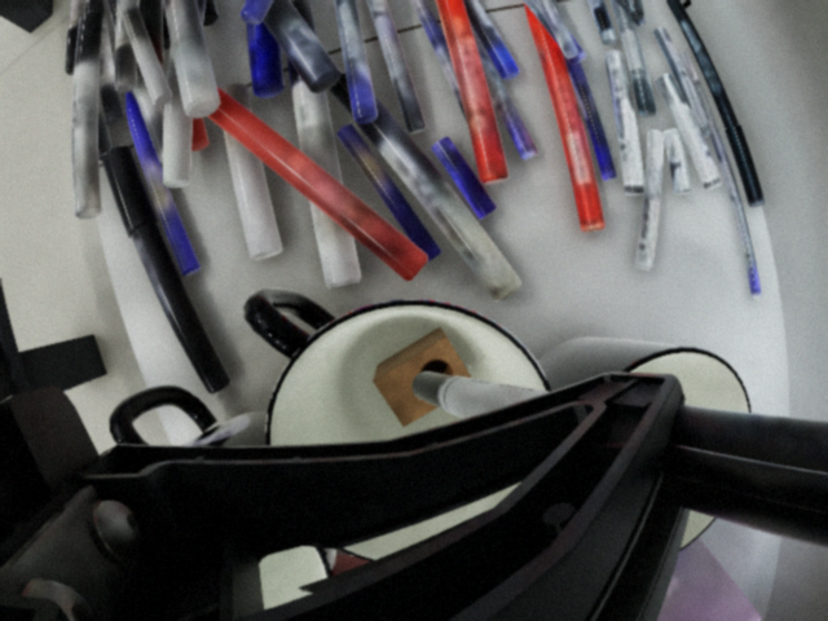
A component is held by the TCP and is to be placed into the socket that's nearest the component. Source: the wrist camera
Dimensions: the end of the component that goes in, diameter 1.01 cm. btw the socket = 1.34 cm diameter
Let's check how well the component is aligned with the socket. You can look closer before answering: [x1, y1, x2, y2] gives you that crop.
[360, 310, 490, 440]
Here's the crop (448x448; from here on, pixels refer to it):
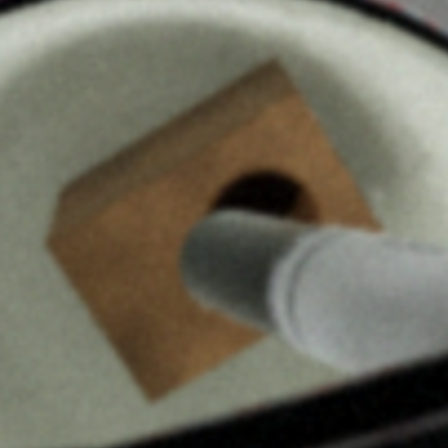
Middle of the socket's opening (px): [264, 226]
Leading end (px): [225, 260]
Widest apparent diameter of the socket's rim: 112 px
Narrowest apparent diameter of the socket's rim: 107 px
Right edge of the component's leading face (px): [273, 258]
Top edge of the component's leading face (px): [223, 209]
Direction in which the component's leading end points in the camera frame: [-0.29, 0.07, 0.96]
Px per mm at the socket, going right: 8.3
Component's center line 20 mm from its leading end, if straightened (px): [236, 321]
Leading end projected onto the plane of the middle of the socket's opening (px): [214, 196]

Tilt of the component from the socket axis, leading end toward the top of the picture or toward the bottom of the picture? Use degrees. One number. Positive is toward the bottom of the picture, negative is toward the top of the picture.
+9

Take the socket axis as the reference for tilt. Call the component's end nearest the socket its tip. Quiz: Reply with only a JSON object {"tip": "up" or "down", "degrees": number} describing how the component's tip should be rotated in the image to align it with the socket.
{"tip": "up", "degrees": 9}

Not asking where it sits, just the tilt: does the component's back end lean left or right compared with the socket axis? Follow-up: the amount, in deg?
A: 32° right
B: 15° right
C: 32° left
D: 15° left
B

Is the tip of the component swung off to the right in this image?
No.

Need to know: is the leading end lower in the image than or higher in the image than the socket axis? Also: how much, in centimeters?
0.38 cm higher

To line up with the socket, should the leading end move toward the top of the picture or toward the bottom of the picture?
Down
